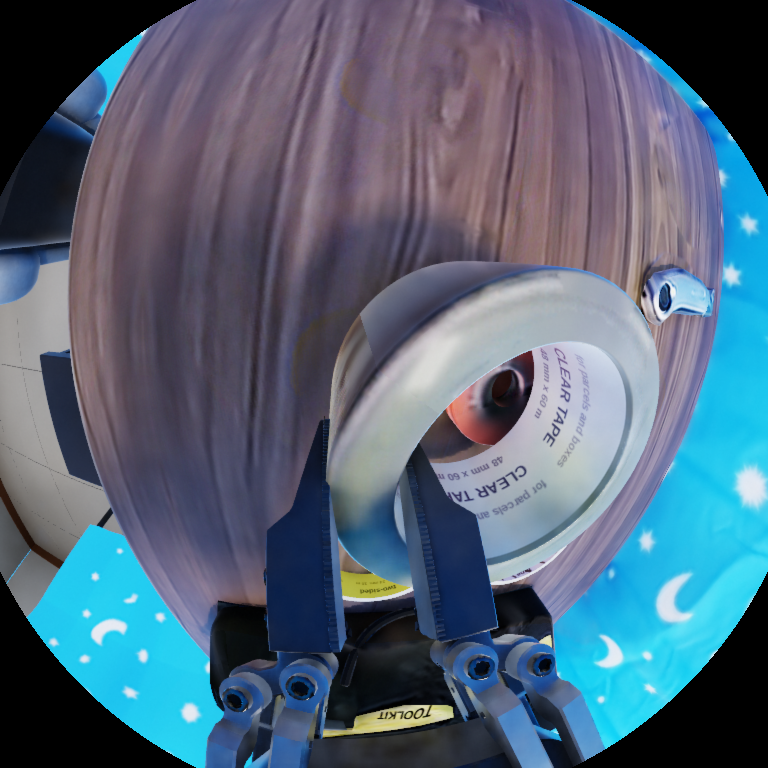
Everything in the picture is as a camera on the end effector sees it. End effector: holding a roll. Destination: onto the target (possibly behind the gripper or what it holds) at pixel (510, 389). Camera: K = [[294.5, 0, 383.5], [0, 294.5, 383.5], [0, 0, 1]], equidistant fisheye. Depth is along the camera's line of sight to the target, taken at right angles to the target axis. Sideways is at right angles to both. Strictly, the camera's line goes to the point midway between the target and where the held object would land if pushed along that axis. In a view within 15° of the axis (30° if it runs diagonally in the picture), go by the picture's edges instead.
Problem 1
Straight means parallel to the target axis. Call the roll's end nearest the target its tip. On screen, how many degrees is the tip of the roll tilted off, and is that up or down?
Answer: 3°, up

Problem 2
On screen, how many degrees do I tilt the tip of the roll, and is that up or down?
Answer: 3°, down

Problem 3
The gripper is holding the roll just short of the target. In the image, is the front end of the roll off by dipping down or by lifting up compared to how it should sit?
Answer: up

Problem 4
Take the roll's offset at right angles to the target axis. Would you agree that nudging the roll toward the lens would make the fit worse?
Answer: Yes

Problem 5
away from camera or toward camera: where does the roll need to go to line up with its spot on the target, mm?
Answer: away from camera, 29.2 mm

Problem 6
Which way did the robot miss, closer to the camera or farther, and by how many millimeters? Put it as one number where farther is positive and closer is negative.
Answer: -29.2 mm
